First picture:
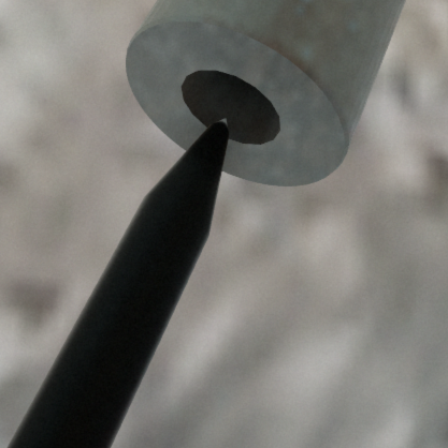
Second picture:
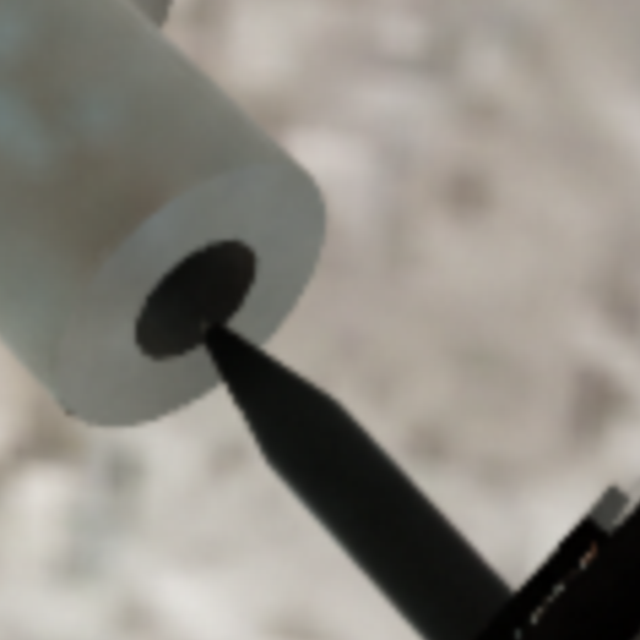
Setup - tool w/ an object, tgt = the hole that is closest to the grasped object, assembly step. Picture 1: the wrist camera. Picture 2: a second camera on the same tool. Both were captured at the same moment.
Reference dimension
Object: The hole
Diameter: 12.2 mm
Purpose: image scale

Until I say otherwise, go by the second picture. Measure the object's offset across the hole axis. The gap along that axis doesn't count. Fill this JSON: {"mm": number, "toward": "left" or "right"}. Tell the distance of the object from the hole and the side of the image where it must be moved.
{"mm": 0.9, "toward": "right"}
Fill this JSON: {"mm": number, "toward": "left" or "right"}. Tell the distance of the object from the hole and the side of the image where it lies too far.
{"mm": 0.9, "toward": "left"}
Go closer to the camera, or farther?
Farther.
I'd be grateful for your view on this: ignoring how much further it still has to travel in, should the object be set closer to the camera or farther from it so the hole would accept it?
farther
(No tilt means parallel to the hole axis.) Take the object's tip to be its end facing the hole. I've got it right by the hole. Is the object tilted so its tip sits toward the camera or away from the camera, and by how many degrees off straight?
Tip away from the camera, 3°
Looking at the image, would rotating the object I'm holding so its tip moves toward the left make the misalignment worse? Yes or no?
No
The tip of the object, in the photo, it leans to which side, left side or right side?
right
